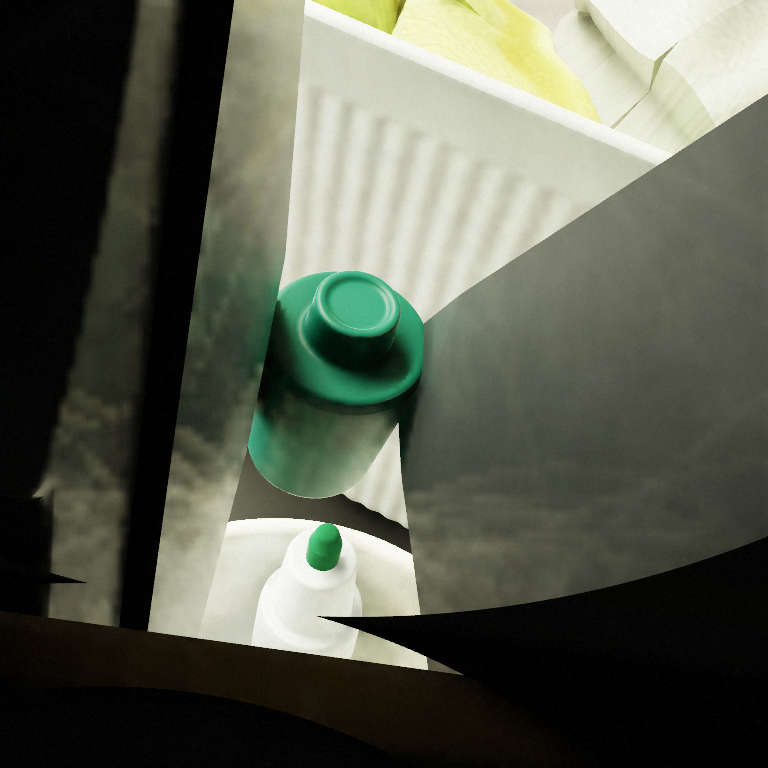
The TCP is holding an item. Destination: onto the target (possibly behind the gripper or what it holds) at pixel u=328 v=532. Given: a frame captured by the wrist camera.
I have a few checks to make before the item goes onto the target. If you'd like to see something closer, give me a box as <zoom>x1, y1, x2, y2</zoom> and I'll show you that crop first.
<zoom>160, 220, 510, 570</zoom>
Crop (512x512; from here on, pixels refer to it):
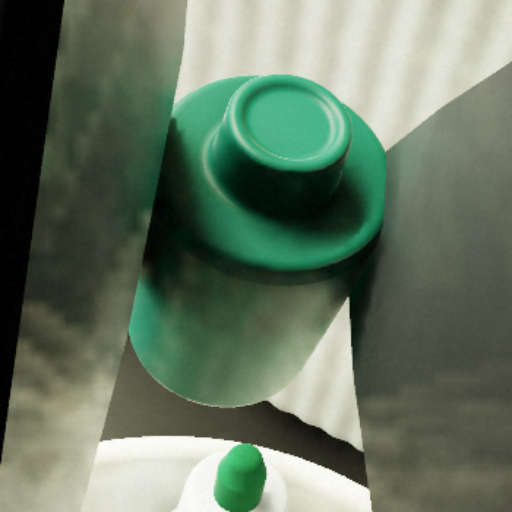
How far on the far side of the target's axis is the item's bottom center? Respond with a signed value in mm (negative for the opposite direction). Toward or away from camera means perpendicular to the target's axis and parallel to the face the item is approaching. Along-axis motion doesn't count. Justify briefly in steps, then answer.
Bottom at (220, 326), target at (246, 456)
Gap along the axis ≈ 19.5 mm
Pushed straight on, it lands at (199, 429)
Its miss has a component of 16.2 px away from the camera
Scale that way ≈ 8.73 px/mm
Offset = 16.2 / 8.73 = 1.9 mm
Answer: 1.9
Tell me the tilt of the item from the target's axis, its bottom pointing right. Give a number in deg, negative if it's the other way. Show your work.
Bottom at (220, 326)
20 mm back along its center line: (261, 195)
If it were straight, that would be at (248, 190)
The difference has a component of 13.5 px right
At about 12.68 px/mm, that's 13.5 / 12.68 = 1.1 mm
Its rear end leans asin(1.1 / 20) = 3° that way, so its bottom points left
Answer: -3
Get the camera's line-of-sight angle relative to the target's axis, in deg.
28
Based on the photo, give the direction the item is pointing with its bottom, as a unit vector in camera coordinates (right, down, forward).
[-0.22, 0.57, 0.79]
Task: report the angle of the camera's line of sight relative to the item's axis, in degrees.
33
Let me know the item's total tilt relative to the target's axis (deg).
3
